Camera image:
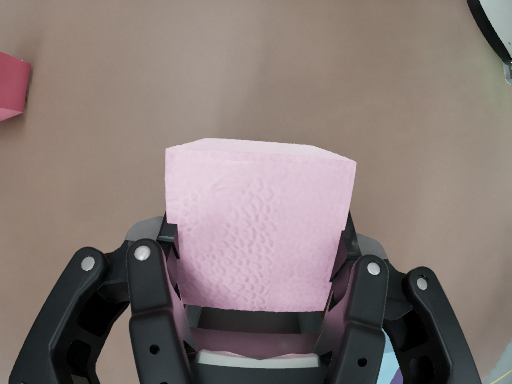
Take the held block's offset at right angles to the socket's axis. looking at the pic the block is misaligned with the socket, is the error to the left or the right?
to the left
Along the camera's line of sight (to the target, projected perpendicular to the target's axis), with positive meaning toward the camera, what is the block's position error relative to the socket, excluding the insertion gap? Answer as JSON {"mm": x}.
{"mm": -1}
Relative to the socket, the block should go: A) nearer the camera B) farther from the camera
A
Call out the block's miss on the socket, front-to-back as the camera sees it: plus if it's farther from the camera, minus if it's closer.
+1 mm
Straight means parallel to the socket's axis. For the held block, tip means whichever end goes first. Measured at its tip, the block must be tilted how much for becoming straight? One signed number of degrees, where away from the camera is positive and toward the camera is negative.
+3°
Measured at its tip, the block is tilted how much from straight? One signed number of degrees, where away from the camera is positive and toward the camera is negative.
-3°
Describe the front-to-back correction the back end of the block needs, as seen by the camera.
Leaning toward the camera
